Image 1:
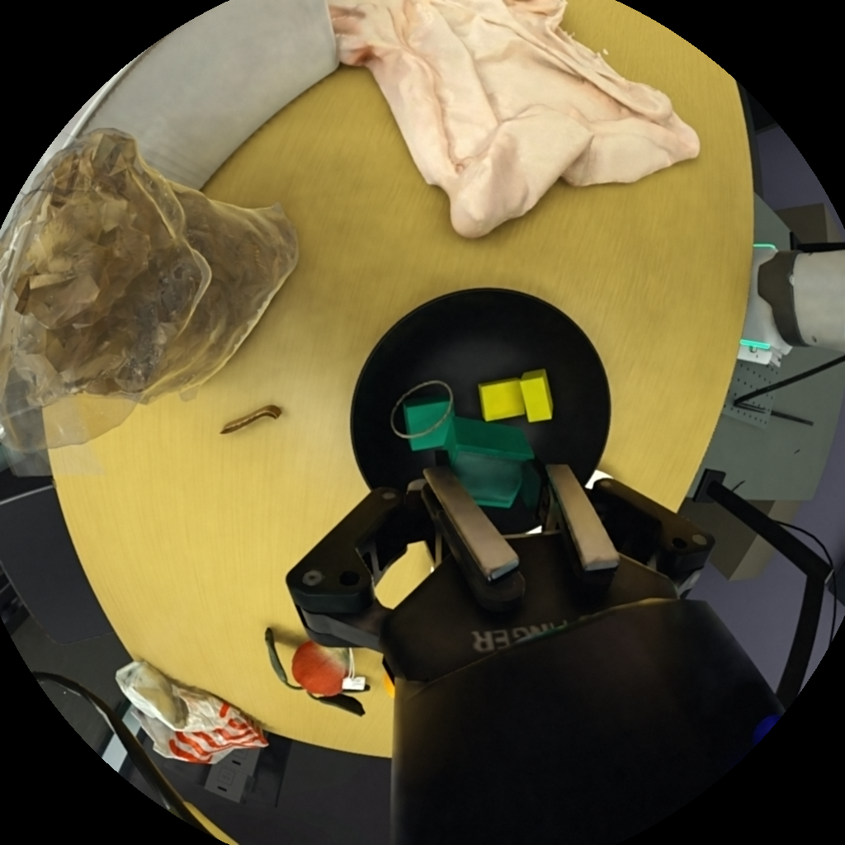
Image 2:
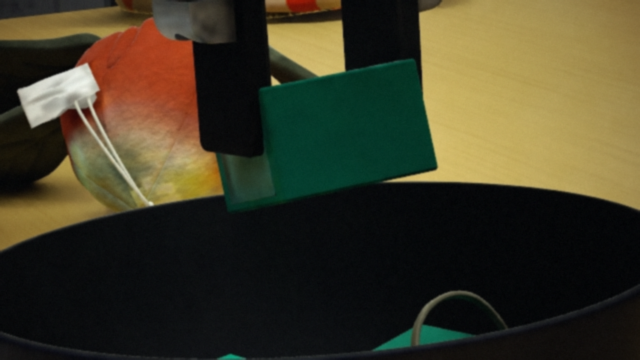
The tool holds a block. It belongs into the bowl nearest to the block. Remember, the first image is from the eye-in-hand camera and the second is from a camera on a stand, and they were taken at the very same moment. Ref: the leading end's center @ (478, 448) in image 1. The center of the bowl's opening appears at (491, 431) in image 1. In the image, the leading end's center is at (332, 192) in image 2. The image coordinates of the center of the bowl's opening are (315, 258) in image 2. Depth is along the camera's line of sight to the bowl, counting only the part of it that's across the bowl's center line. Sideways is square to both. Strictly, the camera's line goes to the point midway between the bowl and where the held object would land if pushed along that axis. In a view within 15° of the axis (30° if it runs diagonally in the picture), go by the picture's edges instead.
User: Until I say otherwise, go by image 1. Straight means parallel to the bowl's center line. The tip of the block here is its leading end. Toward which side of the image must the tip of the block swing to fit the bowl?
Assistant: Left

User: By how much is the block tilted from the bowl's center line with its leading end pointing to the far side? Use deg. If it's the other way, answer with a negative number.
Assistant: -12

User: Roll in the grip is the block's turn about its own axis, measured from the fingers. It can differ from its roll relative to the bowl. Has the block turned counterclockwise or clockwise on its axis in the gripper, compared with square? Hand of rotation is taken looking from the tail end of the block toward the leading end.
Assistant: Clockwise

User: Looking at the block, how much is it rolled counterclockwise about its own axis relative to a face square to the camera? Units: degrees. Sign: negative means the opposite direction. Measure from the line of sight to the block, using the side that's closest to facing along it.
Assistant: -28
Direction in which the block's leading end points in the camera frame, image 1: [0.00, -0.52, 0.86]
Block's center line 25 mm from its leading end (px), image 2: (310, 89)
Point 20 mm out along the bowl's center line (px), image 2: (309, 175)
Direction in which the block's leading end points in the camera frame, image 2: [0.21, 0.98, 0.00]
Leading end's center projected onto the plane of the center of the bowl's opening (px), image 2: (335, 247)
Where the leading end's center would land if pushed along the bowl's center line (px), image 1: (474, 440)
